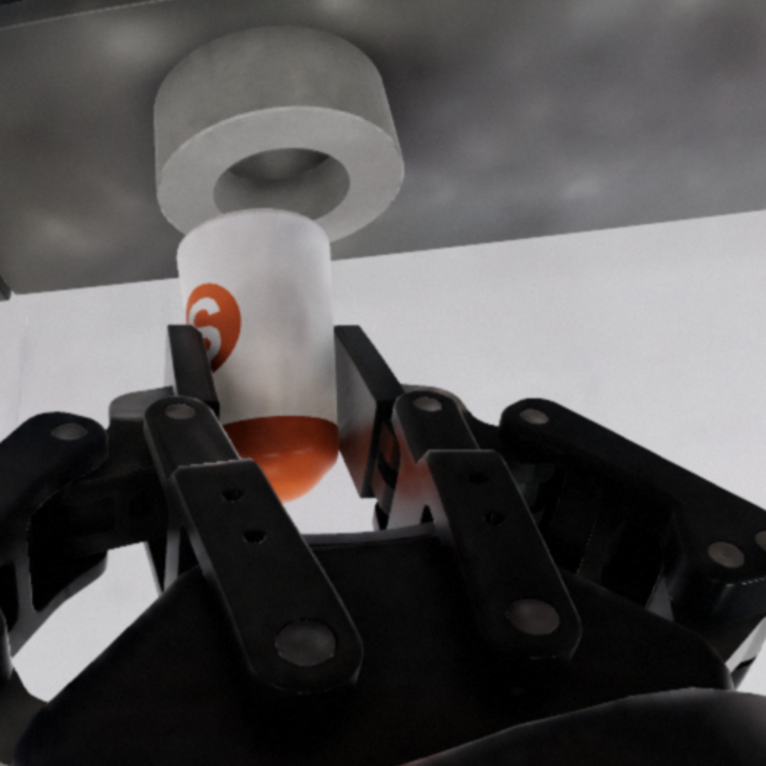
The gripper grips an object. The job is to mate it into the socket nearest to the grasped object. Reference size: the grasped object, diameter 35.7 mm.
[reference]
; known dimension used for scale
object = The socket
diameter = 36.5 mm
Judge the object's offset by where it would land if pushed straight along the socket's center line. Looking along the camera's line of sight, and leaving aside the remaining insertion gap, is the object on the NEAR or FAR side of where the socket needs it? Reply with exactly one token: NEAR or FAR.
NEAR
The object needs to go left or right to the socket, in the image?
Right
